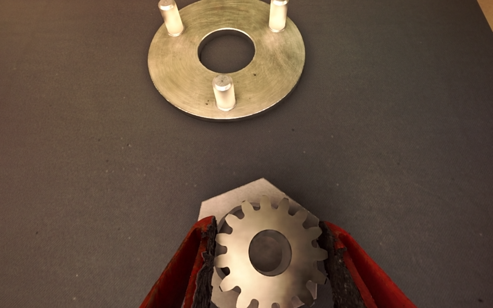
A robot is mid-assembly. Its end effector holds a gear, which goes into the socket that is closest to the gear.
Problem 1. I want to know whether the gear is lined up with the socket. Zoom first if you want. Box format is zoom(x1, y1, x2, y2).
zoom(170, 108, 370, 308)
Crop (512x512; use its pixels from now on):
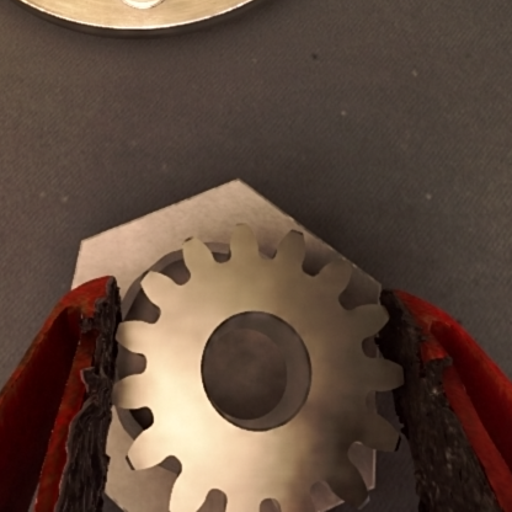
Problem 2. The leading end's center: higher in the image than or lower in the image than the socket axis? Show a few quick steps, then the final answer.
Leading end at (245, 373), socket at (217, 355)
Gap along the axis ≈ 7.0 mm
Pushed straight in, it lands at (243, 371)
Its miss has a component of 15.9 px down in the image
Scale that way ≈ 5.58 px/mm
Offset = 15.9 / 5.58 = 2.8 mm
Answer: lower
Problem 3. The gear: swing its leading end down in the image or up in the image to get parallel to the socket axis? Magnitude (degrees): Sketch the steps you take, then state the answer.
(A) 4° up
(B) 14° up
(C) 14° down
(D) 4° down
Leading end at (245, 373)
20 mm back along its center line: (253, 369)
If it were straight, that would be at (253, 380)
The difference has a component of 10.6 px up in the image
At about 7.27 px/mm, that's 10.6 / 7.27 = 1.5 mm
Its back end leans asin(1.5 / 20) = 4° that way, so its leading end points down in the image
Answer: A
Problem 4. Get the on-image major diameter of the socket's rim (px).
241 px
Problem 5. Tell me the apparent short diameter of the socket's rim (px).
222 px
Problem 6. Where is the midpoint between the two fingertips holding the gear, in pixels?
(249, 318)
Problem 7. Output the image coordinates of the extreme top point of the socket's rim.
(215, 241)
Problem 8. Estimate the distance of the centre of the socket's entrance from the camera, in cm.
12.3 cm
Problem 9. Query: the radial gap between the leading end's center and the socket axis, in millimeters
5.7 mm
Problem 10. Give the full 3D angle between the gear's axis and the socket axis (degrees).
4°
